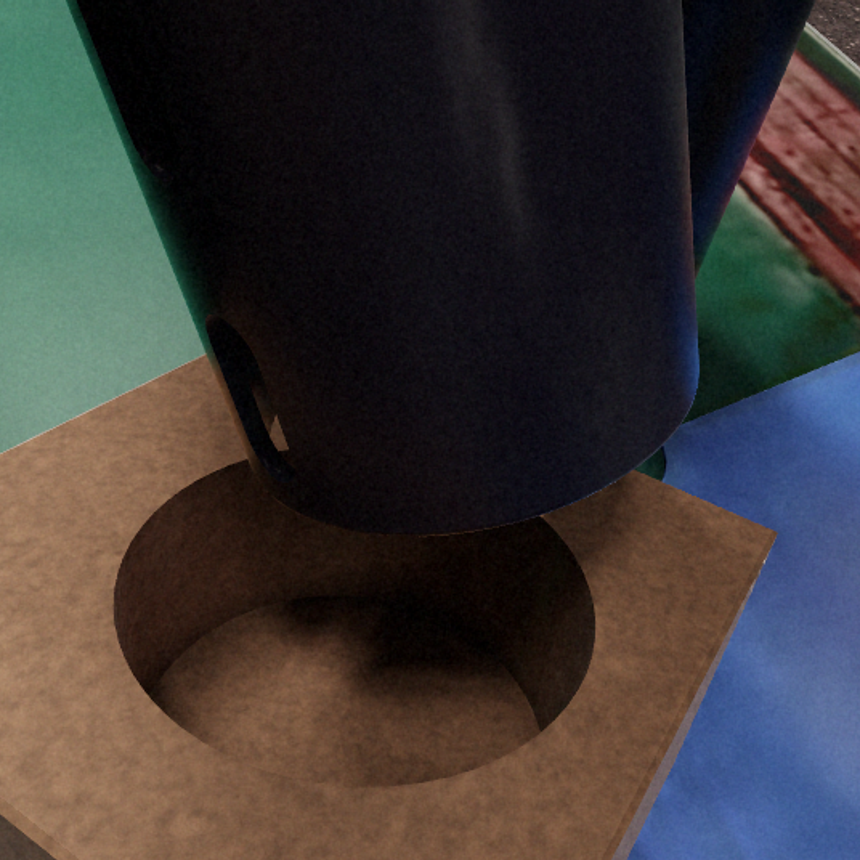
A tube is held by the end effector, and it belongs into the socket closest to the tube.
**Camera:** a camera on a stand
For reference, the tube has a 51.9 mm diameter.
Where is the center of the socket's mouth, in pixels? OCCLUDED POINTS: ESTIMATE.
(363, 581)
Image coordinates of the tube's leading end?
(467, 394)
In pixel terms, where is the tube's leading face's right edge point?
(696, 362)
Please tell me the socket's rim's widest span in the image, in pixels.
482 px
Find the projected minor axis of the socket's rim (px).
338 px
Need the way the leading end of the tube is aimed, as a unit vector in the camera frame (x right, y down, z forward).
[0.20, 0.80, 0.56]
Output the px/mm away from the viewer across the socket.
6.2
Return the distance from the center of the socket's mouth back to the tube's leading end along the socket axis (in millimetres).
16.4 mm
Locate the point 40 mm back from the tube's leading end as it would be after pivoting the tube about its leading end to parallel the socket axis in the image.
(533, 19)
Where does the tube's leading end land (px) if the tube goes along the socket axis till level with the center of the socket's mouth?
(448, 504)
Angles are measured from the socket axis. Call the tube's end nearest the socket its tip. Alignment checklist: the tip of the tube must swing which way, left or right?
left
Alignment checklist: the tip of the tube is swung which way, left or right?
right
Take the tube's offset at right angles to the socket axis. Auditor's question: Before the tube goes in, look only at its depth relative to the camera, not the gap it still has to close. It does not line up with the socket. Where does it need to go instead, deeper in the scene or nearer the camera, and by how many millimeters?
Nearer the camera, 16.1 mm
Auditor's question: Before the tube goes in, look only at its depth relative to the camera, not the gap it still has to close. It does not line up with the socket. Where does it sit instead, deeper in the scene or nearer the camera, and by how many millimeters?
Deeper in the scene, 16.1 mm
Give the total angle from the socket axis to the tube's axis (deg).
19°
